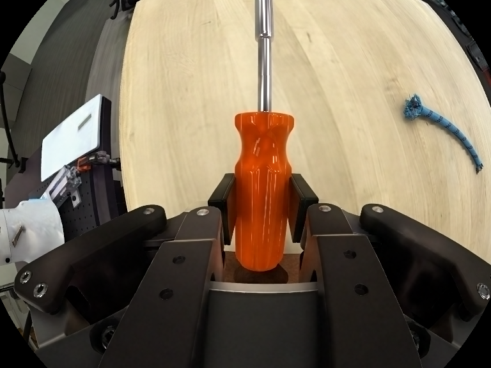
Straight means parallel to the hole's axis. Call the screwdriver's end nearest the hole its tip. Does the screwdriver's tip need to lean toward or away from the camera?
It needs to lean away from the camera.
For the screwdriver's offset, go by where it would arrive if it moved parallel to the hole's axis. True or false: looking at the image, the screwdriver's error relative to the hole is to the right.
False
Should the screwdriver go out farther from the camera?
No
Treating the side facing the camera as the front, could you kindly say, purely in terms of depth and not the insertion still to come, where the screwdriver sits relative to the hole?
Behind it
